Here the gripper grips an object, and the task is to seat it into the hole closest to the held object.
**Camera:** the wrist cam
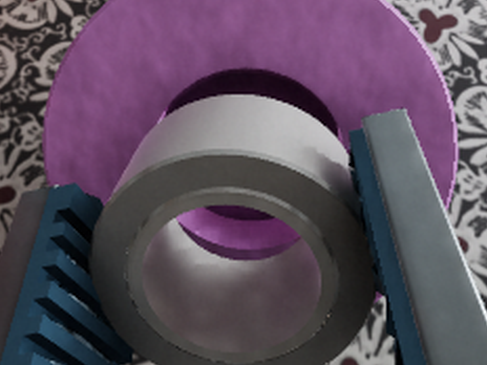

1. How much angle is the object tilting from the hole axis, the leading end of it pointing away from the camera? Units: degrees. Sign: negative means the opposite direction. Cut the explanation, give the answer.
-5.5
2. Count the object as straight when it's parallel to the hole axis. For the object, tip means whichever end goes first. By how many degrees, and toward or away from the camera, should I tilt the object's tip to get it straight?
5.5 degrees, away from the camera.
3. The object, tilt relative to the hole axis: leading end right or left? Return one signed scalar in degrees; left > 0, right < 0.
-1.0
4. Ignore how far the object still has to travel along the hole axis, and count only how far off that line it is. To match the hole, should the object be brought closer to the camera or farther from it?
Farther
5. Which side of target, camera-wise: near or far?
Near.
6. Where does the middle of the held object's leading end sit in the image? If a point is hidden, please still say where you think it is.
[242, 201]
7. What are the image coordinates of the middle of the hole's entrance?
[247, 162]
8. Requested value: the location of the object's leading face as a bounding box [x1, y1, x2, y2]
[127, 93, 359, 295]
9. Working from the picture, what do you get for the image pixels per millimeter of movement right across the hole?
4.8
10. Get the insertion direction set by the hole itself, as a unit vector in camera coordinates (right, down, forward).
[0.04, -0.21, 0.98]
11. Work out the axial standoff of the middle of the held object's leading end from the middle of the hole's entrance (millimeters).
19.4
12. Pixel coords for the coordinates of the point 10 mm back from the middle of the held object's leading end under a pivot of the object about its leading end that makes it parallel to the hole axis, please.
[238, 234]
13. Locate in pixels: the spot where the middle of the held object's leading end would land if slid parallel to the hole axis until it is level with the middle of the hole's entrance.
[247, 153]
